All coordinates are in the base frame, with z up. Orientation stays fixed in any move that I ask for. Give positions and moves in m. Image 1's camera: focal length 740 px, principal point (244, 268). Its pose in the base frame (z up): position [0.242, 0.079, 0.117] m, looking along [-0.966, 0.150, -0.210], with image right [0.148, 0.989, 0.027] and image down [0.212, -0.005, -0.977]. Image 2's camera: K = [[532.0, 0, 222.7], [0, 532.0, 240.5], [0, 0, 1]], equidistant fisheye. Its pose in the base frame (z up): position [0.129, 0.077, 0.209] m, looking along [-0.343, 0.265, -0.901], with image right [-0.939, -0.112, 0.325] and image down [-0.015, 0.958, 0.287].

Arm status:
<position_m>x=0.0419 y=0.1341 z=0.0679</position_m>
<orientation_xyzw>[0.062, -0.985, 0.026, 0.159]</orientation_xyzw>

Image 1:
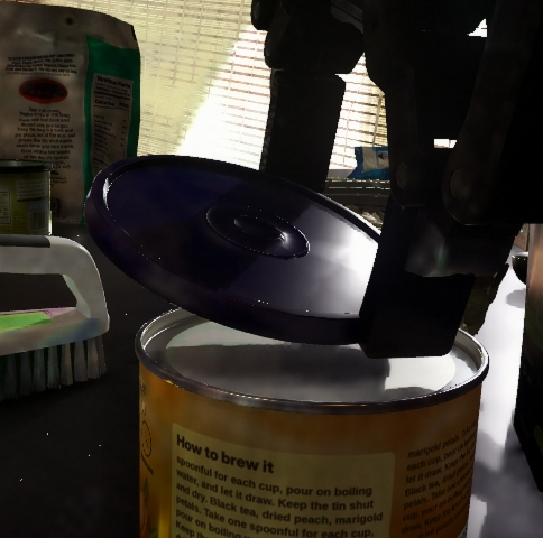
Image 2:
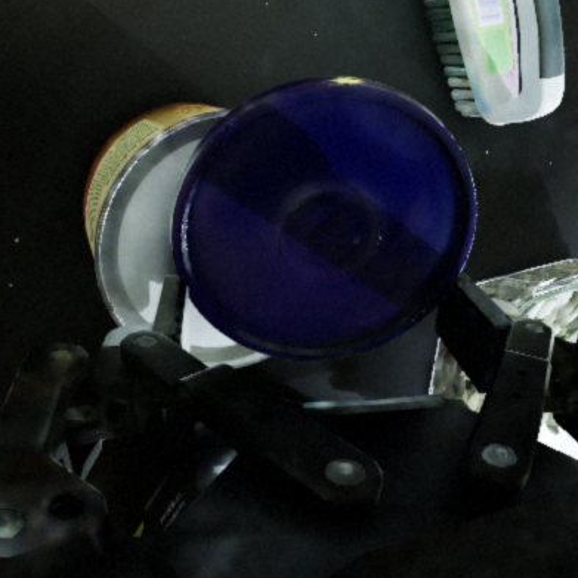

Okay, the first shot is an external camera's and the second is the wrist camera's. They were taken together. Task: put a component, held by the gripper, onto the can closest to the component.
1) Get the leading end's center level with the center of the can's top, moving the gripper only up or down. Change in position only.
x=0.0000 y=0.0000 z=-0.0194
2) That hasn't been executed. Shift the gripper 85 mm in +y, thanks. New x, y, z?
x=0.0419 y=0.2191 z=0.0679
